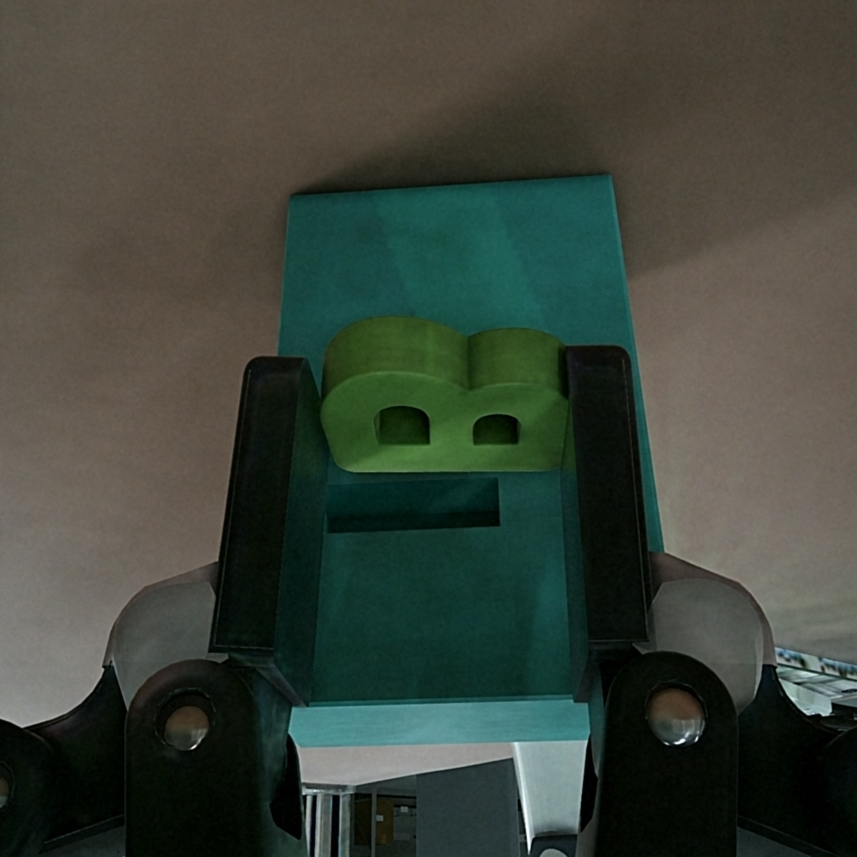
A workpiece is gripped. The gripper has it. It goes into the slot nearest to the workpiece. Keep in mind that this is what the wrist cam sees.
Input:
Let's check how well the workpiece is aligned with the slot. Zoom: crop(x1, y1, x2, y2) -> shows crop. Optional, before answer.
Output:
crop(210, 240, 690, 720)
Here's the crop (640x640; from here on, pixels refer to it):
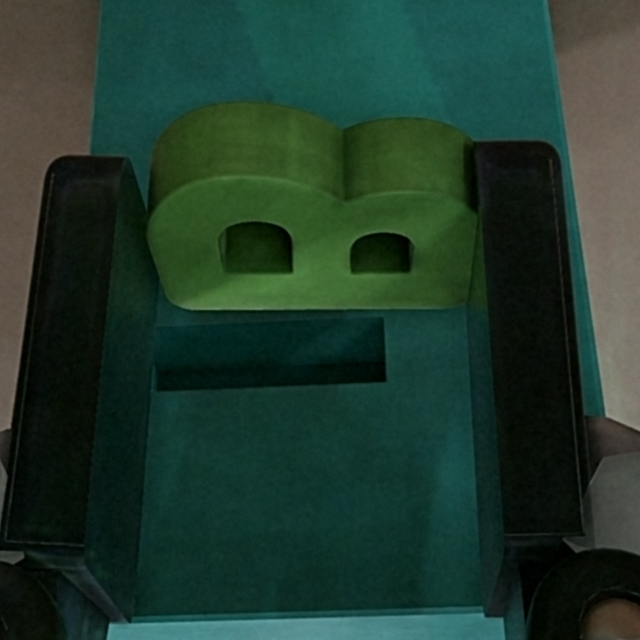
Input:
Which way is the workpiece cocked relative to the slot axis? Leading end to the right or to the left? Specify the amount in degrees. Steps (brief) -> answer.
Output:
Leading end at [319, 275]
20 mm back along its center line: [318, 168]
If it were straight, that would be at [305, 174]
The difference has a component of 14.1 px to the right
At about 11.24 px/mm, that's 14.1 / 11.24 = 1.3 mm
Its back end leans asin(1.3 / 20) = 4° that way, so its leading end points to the left
Final answer: Left, 4 degrees
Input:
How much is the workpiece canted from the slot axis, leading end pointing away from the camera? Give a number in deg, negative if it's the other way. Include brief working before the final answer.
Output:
If it were straight, the workpiece would be seen about 27° from end-on
It's seen about 28° from end-on
Its back end leans 28 - 27 = 1° further from the camera, so its leading end points nearer to the camera
Final answer: -1
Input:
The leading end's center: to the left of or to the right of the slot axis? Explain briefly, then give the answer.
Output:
Leading end at [319, 275], slot at [259, 354]
Gap along the axis ≈ 30.6 mm
Pushed straight in, it lands at [333, 383]
Its miss has a component of 66.8 px to the right
Scale that way ≈ 7.89 px/mm
Offset = 66.8 / 7.89 = 8.5 mm
Final answer: Right
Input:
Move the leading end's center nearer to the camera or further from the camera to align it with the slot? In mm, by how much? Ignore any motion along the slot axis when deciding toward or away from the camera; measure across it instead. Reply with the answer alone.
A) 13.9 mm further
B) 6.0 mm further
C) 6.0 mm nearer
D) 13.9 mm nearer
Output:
B
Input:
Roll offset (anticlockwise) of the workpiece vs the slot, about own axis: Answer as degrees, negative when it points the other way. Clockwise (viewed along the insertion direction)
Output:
-1
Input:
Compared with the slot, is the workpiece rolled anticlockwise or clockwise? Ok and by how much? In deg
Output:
Clockwise, 1 degree
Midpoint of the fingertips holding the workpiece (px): [317, 206]
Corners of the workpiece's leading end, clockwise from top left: [177, 242], [461, 240], [466, 309], [173, 311]
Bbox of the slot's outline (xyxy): [134, 316, 387, 392]
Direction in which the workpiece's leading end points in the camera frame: [0.02, 0.49, 0.87]
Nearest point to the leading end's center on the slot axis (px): [229, 241]
